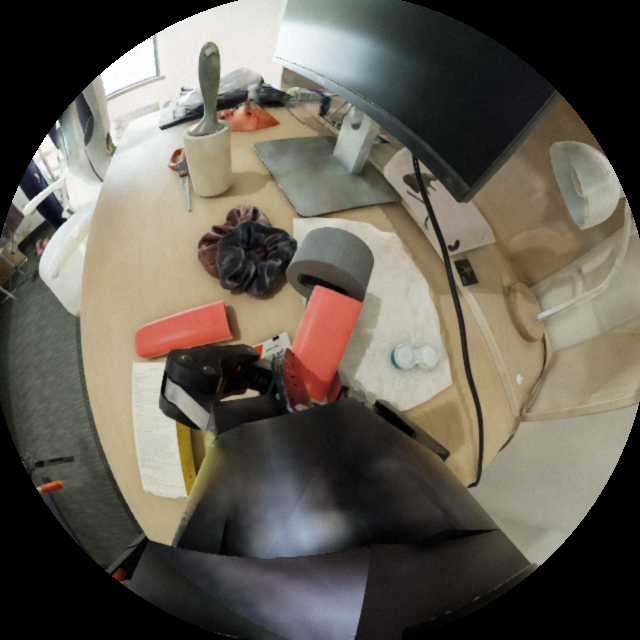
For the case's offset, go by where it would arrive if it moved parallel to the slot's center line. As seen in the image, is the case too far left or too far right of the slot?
Too far right
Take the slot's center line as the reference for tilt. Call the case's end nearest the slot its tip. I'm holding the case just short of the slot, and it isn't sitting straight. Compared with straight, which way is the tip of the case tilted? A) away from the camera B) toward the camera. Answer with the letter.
B
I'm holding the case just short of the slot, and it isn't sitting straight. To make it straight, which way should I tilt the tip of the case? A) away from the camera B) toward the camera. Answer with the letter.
A
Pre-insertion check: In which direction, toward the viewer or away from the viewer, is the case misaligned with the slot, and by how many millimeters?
Toward the viewer, 4 mm
